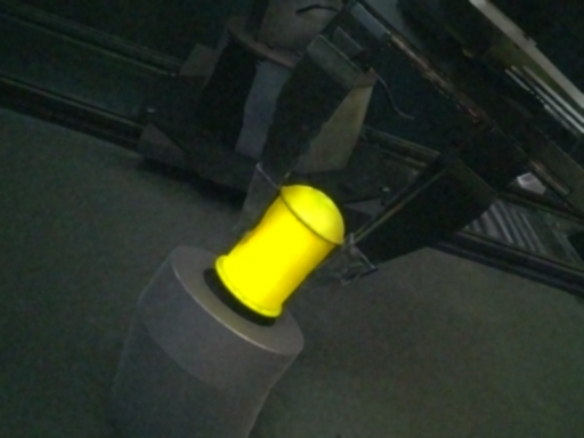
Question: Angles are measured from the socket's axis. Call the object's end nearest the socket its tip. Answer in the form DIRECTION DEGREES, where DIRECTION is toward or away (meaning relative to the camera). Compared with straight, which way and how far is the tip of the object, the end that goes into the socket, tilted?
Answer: away 4
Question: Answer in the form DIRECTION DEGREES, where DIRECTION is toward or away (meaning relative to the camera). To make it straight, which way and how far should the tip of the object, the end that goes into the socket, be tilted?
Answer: toward 4
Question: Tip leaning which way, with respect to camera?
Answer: Away from the camera.
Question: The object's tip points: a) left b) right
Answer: a
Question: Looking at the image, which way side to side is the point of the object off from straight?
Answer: Left
